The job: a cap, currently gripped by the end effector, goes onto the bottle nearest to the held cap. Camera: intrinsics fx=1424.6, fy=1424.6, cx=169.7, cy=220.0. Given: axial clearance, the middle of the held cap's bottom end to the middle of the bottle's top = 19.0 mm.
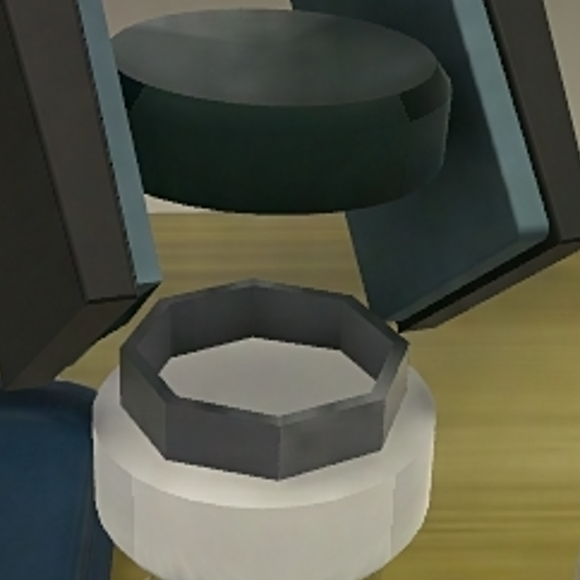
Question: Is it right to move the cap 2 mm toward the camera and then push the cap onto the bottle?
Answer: Not yet. Tilt the cap's back end 3 degrees left, pivoting on its leading end. Then make that move, and guide it straight on.
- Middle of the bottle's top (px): (264, 345)
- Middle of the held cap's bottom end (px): (262, 149)
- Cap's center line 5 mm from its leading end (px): (267, 95)
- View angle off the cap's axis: 69 degrees
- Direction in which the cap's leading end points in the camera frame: [-0.06, 0.91, 0.41]
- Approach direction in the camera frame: [0.00, 0.91, 0.42]
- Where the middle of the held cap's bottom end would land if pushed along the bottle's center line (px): (257, 335)
